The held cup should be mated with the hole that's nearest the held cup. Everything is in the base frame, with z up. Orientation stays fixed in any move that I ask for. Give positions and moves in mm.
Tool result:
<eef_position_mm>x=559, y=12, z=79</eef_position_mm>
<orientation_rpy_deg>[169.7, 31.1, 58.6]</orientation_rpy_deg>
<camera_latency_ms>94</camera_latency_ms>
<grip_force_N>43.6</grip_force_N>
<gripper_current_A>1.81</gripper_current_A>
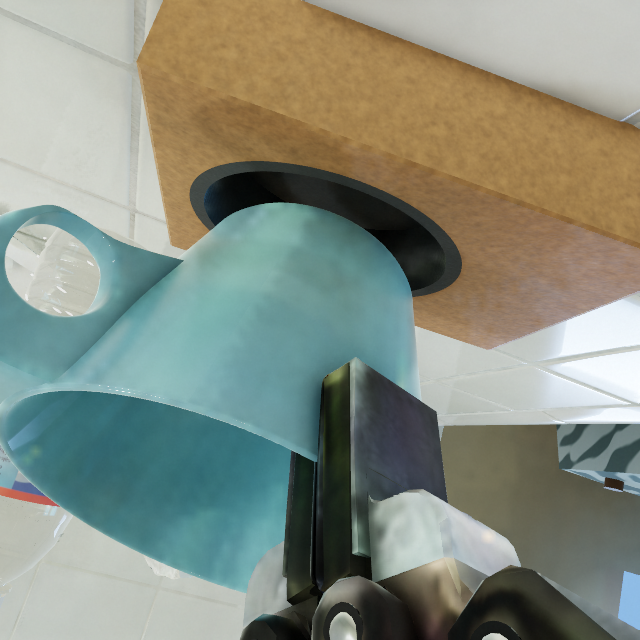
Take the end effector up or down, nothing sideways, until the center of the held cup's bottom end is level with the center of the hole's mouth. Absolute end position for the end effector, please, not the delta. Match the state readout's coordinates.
x=559, y=12, z=65
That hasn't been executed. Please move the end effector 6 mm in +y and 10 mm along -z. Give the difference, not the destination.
x=0, y=6, z=-10
